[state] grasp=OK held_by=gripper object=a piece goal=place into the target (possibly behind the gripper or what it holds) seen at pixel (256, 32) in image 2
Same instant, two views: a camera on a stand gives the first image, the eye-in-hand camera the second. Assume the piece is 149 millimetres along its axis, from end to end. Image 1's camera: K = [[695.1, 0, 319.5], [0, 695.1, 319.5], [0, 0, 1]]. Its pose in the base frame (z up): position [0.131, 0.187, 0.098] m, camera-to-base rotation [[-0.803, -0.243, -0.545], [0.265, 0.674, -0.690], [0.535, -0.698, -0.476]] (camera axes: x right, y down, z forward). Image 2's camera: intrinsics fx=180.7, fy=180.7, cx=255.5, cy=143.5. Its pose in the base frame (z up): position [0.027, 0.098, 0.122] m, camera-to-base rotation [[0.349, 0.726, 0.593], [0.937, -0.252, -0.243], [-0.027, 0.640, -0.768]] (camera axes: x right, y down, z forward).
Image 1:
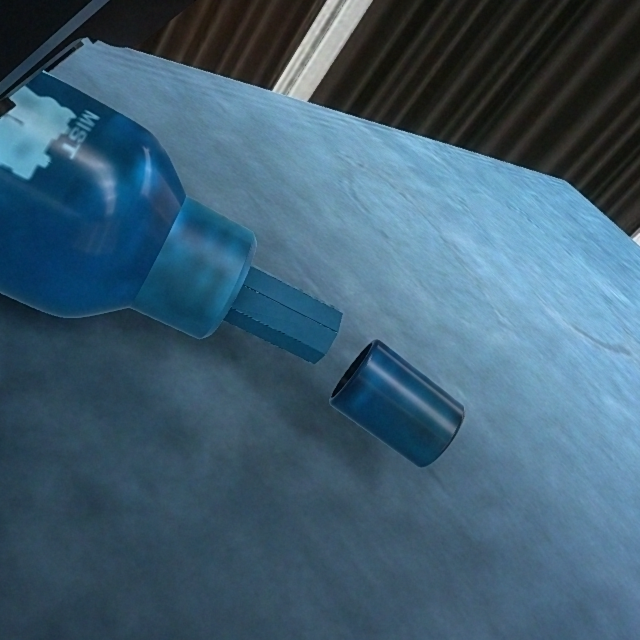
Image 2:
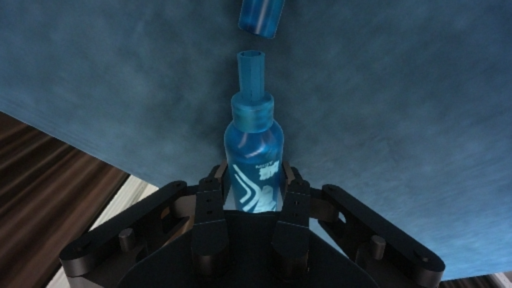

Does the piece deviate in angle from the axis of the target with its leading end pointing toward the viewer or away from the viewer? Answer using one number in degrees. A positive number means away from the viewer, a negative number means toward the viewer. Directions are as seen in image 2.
-2
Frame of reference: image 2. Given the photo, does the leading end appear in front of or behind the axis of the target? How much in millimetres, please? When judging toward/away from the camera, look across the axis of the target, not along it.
In front, 3.0 mm
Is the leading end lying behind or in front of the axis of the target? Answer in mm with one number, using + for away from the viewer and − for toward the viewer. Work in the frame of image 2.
-3.0
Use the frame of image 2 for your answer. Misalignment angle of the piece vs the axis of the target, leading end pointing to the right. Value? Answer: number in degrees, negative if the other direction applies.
-17
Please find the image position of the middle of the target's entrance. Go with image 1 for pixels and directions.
[351, 370]
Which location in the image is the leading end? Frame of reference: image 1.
[326, 335]
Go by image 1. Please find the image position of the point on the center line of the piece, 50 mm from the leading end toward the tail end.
[110, 227]
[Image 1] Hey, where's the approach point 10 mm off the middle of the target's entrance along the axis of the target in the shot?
[315, 343]
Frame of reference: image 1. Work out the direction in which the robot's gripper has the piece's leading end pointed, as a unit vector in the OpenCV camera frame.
[0.86, 0.43, 0.28]
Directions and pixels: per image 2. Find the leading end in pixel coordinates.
[250, 53]
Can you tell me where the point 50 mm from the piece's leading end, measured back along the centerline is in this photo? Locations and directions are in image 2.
[253, 133]
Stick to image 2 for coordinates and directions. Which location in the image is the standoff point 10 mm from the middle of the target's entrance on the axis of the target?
[250, 54]
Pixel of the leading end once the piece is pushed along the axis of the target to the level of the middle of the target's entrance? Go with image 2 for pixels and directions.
[255, 33]
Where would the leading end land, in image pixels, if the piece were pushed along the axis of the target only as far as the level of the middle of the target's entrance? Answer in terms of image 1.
[359, 360]
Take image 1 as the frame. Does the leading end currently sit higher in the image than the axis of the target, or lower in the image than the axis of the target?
Higher
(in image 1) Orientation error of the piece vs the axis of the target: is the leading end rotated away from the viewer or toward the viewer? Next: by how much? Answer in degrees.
Away, 14°
